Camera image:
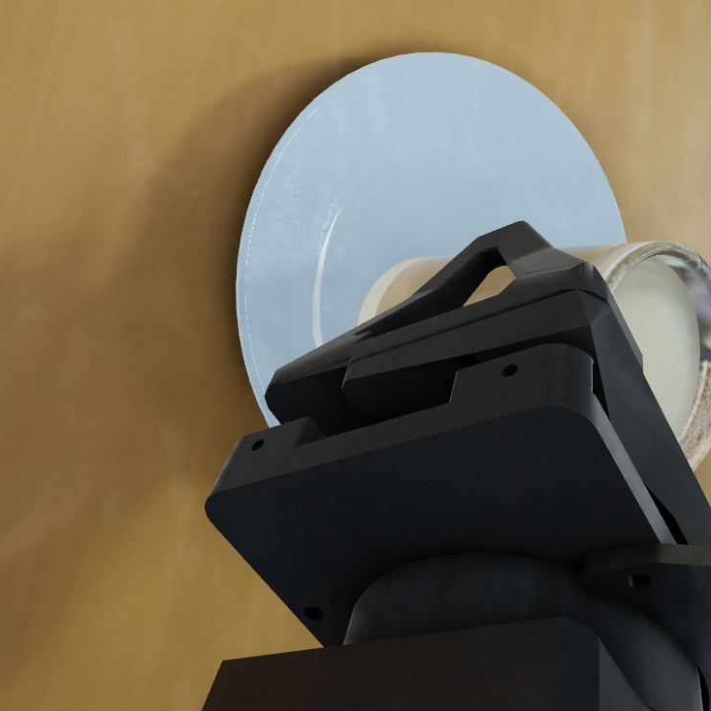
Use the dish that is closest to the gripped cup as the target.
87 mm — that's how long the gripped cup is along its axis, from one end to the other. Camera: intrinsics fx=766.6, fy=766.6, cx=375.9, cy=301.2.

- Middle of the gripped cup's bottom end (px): (416,334)
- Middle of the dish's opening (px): (467,293)
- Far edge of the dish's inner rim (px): (627,293)
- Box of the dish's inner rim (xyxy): [251, 60, 626, 528]
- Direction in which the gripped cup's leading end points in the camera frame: [-0.59, -0.05, 0.81]
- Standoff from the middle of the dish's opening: 2.5 mm
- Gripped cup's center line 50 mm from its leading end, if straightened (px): (527,337)
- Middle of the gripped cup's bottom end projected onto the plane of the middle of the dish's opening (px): (411,334)
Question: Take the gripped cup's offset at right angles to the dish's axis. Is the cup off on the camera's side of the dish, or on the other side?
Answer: the camera's side
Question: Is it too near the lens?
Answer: Yes
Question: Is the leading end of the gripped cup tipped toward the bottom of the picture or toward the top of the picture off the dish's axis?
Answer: Up
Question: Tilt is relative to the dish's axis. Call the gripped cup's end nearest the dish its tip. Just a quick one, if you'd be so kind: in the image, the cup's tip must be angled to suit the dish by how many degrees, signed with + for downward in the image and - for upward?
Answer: +4°
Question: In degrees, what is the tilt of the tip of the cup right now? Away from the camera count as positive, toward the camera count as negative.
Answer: -5°
